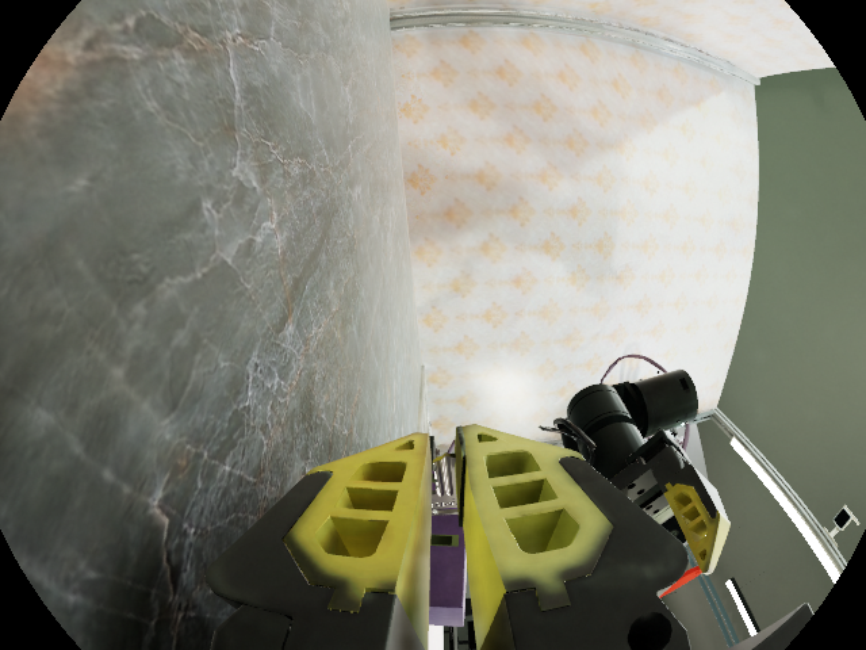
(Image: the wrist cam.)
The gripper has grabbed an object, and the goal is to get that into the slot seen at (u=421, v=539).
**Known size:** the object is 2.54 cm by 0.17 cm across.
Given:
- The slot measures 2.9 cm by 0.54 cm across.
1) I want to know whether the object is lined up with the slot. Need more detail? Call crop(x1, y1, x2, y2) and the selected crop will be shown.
crop(330, 370, 570, 610)
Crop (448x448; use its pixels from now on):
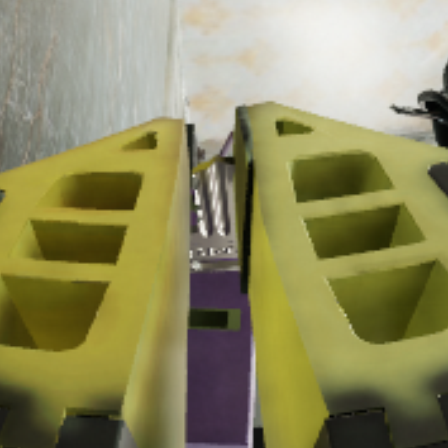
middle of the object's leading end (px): (226,267)
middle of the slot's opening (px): (171,317)
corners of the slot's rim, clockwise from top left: (117,304), (228,310), (227,328), (114,321)
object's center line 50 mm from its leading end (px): (215,163)
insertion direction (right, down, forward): [0.08, 0.90, 0.43]
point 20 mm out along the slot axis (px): (161,279)
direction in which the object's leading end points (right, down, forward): [0.08, 0.79, 0.61]
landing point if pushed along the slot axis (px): (230,318)
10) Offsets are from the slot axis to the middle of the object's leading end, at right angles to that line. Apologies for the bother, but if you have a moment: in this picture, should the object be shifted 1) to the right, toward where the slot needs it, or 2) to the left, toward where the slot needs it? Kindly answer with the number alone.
2
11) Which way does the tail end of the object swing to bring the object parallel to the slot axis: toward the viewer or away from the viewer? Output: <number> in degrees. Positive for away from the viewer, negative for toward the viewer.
12.0
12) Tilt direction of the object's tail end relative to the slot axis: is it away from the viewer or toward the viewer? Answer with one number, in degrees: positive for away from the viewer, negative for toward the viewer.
-12.0
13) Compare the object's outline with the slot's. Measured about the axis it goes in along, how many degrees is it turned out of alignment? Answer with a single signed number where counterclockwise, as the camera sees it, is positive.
+6.2 degrees
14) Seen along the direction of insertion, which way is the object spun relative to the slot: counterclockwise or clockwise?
It's spun counterclockwise.
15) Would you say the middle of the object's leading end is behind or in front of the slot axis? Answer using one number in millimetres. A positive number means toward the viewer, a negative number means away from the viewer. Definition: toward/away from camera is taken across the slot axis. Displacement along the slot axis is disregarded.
2.9
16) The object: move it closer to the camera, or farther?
Farther
